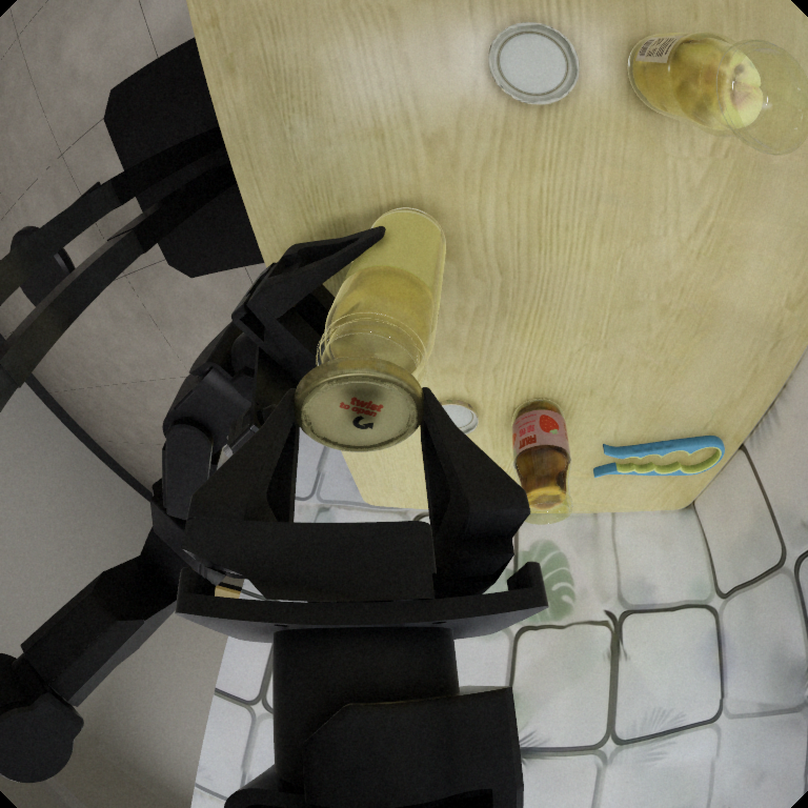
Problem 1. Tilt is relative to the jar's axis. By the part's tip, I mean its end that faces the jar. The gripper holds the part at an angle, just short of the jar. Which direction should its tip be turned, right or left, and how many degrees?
Right, 11 degrees

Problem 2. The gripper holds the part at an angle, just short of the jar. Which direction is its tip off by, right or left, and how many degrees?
Left, 11 degrees

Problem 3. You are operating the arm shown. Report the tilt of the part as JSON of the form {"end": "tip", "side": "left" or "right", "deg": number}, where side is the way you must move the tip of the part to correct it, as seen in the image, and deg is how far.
{"end": "tip", "side": "right", "deg": 11}

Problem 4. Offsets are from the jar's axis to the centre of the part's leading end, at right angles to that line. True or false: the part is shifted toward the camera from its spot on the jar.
False

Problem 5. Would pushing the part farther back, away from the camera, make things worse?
Yes
